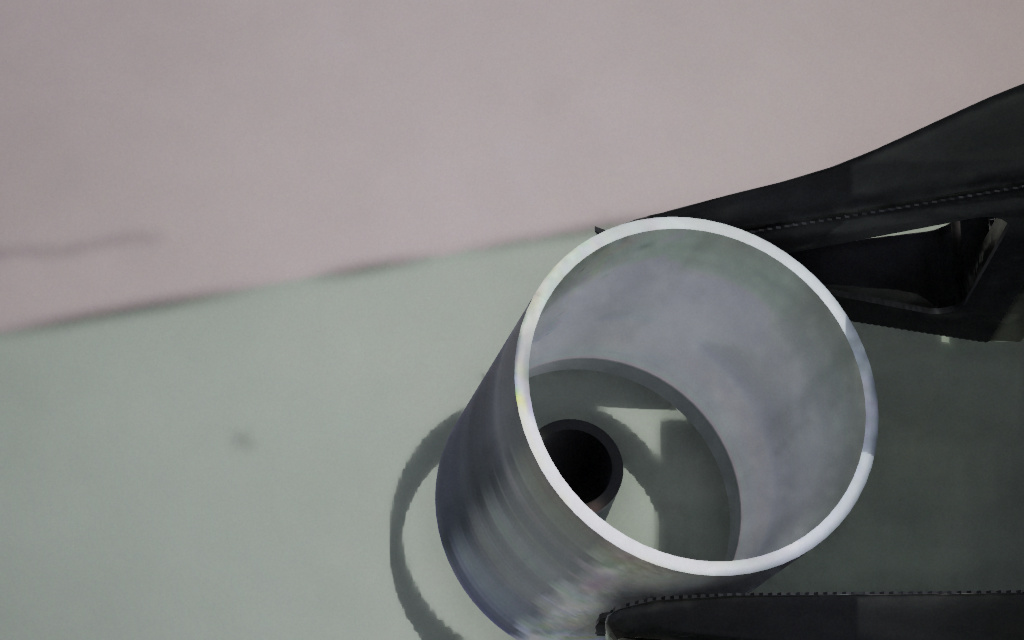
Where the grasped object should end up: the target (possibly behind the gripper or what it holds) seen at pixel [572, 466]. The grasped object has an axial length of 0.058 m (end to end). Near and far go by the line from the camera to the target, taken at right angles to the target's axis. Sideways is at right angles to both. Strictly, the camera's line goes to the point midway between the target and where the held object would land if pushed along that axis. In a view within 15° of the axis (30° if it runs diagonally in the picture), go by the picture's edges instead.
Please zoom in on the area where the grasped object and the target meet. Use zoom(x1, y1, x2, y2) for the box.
zoom(390, 120, 910, 640)
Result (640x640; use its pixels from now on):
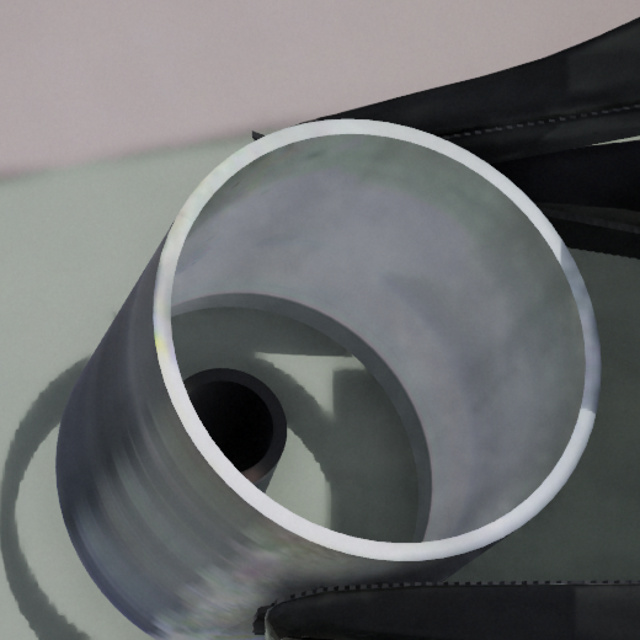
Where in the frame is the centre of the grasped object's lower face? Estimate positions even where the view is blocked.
(246, 476)
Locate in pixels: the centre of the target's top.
(224, 426)
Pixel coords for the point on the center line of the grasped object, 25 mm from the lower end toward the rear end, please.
(298, 420)
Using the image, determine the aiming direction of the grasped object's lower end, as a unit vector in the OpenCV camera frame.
[-0.23, 0.38, 0.90]
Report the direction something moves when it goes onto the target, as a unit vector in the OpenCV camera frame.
[-0.09, 0.41, 0.91]
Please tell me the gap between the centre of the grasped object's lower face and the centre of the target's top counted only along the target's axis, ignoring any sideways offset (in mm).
5.6 mm
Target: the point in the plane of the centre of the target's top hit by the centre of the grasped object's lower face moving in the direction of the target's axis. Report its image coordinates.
(241, 488)
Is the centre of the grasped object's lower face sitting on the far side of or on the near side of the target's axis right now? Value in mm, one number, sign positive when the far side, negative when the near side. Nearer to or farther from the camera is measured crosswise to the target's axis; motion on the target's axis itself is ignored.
-7.7
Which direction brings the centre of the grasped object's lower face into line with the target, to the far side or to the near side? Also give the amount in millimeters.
Far side, 7.7 mm
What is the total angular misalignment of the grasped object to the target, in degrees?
8°
